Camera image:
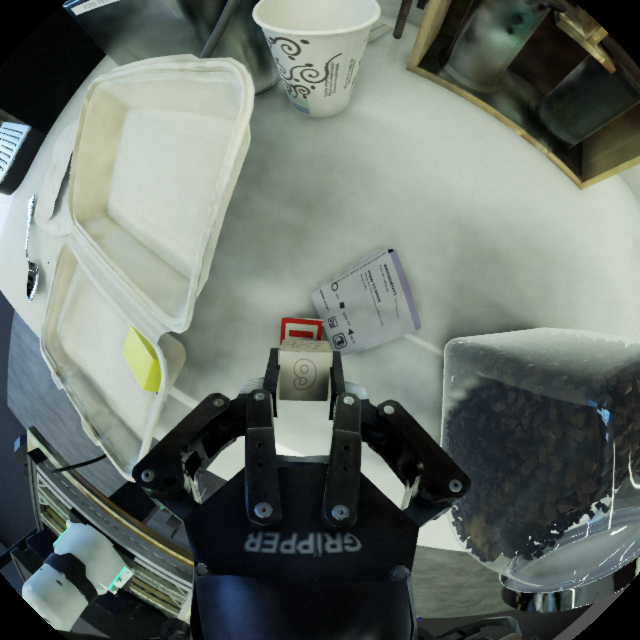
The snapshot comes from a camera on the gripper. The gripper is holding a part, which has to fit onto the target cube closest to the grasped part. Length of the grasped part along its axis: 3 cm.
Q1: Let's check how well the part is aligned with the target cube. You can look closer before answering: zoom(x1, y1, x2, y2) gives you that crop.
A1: zoom(270, 300, 390, 420)
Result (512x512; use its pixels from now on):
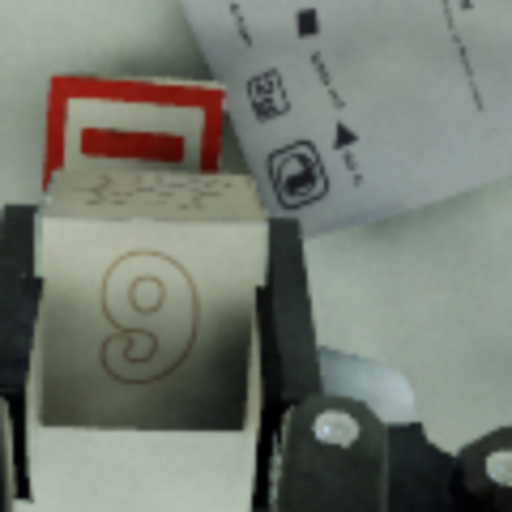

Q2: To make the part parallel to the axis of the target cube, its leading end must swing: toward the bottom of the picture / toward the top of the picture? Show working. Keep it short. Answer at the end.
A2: Leading end at [149, 265]
30 mm back along its center line: [149, 328]
If it were straight, that would be at [134, 308]
The difference has a component of 20.9 px toward the bottom of the picture
At about 7.47 px/mm, that's 20.9 / 7.47 = 2.8 mm
Its tail end leans asin(2.8 / 30) = 5° that way, so its leading end points toward the top of the picture
Final answer: down

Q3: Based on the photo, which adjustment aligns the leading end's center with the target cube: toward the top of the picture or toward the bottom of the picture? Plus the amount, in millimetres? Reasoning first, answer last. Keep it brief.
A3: Leading end at [149, 265], target cube at [130, 171]
Gap along the axis ≈ 14.0 mm
Pushed straight on, it lands at [155, 249]
Its miss has a component of 77.8 px toward the bottom of the picture
Scale that way ≈ 6.0 px/mm
Offset = 77.8 / 6.0 = 13.0 mm
Final answer: 13.0 mm up

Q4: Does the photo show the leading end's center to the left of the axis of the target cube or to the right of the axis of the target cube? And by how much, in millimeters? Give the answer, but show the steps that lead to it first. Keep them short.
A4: Leading end at [149, 265], target cube at [130, 171]
Gap along the axis ≈ 14.0 mm
Pushed straight on, it lands at [155, 249]
Its miss has a component of 24.2 px to the right
Scale that way ≈ 6.05 px/mm
Offset = 24.2 / 6.05 = 4.0 mm
Final answer: 4.0 mm right

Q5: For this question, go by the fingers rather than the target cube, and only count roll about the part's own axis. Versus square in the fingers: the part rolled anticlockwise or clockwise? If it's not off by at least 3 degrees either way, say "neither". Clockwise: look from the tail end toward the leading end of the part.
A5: neither

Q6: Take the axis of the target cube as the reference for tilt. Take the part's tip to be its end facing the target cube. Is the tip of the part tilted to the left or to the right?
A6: The tip is tilted to the left.

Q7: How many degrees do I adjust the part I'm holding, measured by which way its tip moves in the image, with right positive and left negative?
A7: 4°
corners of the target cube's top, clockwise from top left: [48, 74], [226, 87], [212, 267], [37, 252]
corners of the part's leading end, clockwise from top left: [53, 168], [250, 173], [242, 356], [52, 351]
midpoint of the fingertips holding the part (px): [151, 260]
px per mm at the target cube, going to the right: 6.1
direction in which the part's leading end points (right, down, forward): [-0.05, -0.13, 0.99]
